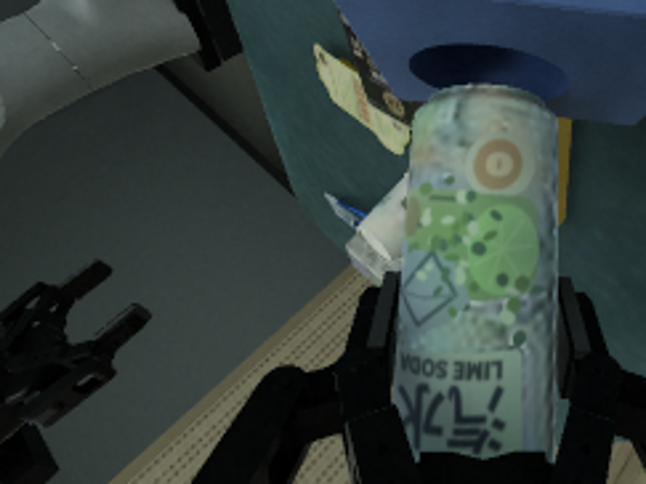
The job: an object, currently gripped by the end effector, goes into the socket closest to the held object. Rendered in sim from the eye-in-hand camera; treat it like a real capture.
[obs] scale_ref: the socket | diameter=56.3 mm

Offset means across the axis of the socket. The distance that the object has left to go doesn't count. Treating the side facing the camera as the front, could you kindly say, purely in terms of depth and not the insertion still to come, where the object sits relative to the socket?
Behind it
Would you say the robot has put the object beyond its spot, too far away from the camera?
Yes
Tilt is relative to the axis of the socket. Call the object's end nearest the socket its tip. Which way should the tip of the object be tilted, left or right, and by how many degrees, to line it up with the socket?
Right, 4.4 degrees
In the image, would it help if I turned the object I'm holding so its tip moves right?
Yes
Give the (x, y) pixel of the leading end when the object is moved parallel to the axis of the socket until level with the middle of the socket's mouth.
(488, 93)
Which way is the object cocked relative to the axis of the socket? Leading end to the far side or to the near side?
far side
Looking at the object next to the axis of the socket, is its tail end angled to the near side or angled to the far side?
near side
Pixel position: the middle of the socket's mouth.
(489, 77)
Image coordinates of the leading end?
(487, 103)
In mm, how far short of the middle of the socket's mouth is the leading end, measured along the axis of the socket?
4.2 mm
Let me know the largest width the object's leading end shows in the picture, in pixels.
116 px
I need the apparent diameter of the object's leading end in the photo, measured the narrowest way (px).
38 px
